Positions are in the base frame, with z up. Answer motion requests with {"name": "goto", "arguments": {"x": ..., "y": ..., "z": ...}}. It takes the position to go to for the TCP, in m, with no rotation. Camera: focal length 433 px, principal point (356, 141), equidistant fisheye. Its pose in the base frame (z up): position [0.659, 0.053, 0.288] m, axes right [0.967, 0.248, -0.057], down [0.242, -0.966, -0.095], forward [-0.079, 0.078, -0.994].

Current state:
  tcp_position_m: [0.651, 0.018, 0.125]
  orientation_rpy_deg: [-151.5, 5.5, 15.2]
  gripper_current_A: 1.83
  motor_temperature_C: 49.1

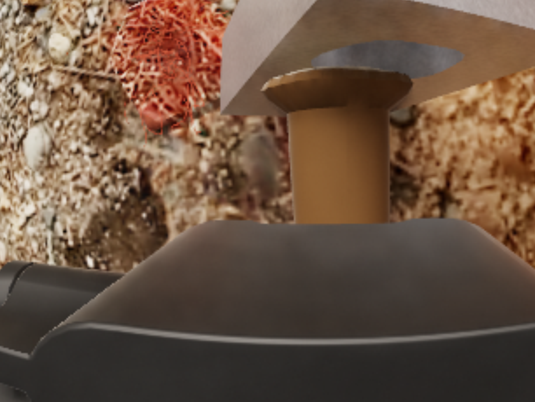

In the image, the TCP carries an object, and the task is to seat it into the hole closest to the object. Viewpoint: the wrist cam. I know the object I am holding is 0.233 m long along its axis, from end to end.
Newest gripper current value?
1.83 A
